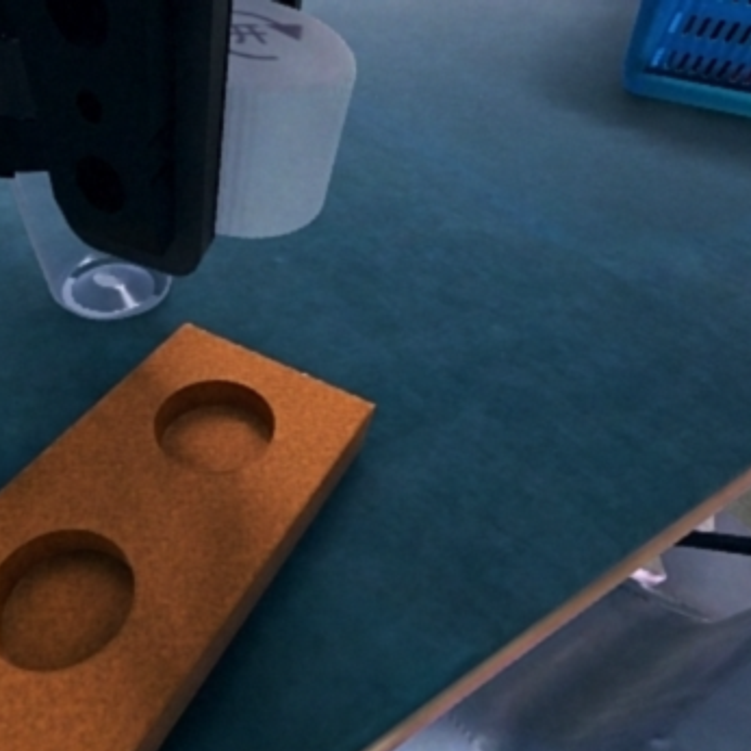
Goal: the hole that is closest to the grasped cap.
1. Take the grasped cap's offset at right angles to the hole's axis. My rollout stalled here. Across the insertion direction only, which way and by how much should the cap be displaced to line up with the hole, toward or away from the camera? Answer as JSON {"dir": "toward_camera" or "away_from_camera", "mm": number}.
{"dir": "away_from_camera", "mm": 7}
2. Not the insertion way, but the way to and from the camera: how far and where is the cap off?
7 mm too close to the camera
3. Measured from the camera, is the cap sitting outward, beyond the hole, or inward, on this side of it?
Inward
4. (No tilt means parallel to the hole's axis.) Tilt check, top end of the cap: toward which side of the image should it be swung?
Left
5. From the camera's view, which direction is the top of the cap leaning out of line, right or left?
Right
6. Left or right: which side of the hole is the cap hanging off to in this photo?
right
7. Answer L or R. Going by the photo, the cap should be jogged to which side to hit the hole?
L
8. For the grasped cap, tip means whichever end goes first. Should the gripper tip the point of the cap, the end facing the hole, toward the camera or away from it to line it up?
Toward the camera
